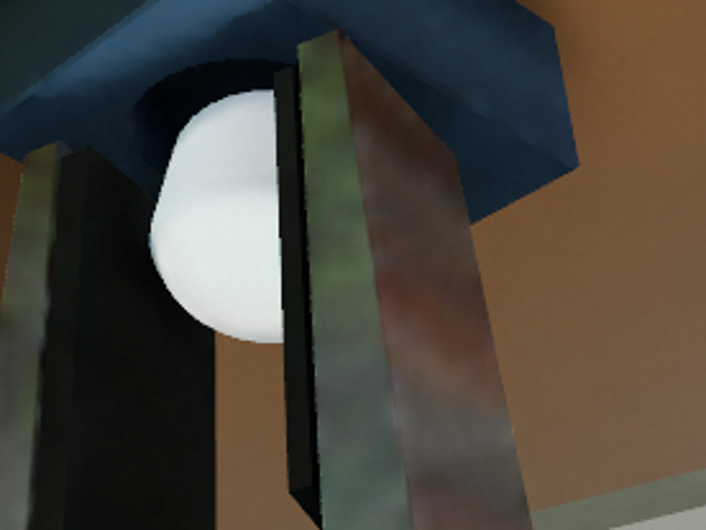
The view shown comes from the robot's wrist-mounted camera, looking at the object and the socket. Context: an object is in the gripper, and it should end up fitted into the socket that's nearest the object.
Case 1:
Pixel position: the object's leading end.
(279, 177)
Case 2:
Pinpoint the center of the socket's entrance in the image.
(243, 129)
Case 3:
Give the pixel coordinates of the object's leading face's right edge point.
(388, 186)
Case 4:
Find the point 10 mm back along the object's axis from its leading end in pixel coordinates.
(265, 247)
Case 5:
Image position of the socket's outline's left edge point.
(128, 132)
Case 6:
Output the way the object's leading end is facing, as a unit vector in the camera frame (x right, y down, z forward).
[0.13, -0.50, 0.86]
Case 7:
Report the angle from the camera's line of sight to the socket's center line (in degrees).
55°
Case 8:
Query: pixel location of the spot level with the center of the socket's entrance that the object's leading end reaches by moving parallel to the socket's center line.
(277, 126)
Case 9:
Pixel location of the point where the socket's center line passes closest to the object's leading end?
(244, 180)
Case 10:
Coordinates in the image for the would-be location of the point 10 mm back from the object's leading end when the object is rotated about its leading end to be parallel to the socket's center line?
(281, 266)
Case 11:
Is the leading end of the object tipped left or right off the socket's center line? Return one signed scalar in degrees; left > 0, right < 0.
-9
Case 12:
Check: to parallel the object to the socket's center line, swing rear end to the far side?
Yes
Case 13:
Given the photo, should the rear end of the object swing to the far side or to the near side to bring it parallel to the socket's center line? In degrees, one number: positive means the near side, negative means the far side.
-16
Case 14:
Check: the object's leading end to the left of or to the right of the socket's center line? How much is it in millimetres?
Right, 3.5 mm
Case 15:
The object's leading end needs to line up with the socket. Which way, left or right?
Left
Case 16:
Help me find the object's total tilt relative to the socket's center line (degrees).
18°
